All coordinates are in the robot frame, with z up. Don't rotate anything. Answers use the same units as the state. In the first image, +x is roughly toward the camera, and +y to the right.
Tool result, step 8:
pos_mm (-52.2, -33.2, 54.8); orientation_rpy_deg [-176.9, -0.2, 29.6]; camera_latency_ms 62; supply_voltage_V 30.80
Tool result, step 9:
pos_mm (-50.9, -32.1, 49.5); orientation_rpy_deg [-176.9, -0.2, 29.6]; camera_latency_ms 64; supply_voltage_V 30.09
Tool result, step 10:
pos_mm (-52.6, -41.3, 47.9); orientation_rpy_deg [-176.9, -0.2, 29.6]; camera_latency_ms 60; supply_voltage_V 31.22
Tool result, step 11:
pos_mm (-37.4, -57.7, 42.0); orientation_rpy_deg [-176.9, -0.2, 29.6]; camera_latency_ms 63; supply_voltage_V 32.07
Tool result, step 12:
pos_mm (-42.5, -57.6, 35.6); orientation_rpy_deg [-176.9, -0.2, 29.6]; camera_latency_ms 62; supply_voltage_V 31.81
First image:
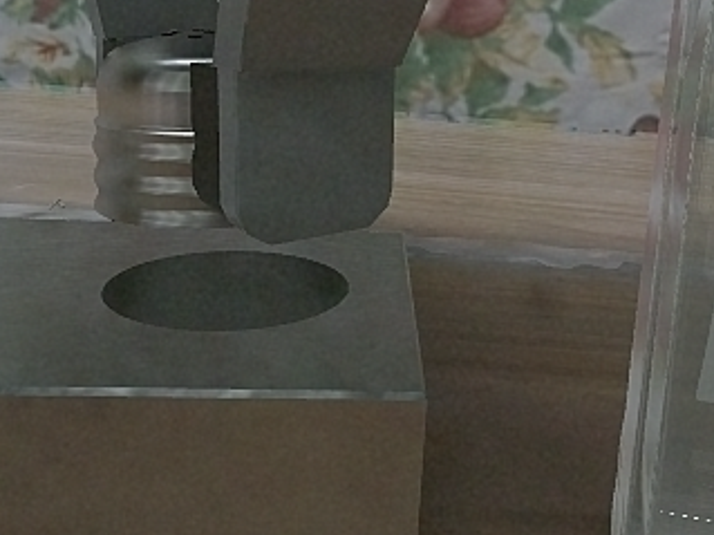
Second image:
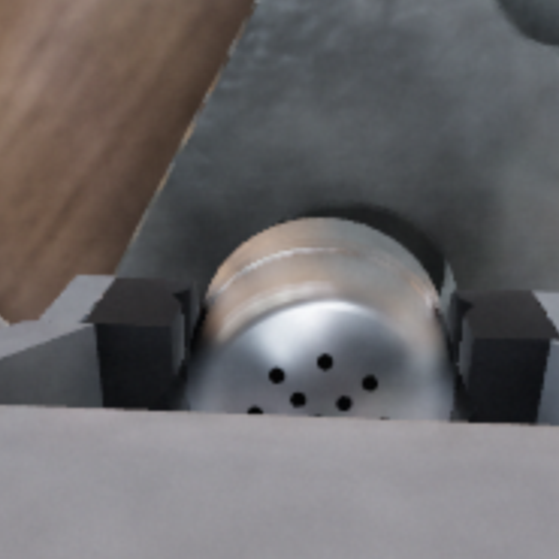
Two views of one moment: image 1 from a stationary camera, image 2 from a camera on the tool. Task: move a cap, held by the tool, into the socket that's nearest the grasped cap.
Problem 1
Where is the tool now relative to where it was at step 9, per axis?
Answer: (8.4, -25.5, -13.9)
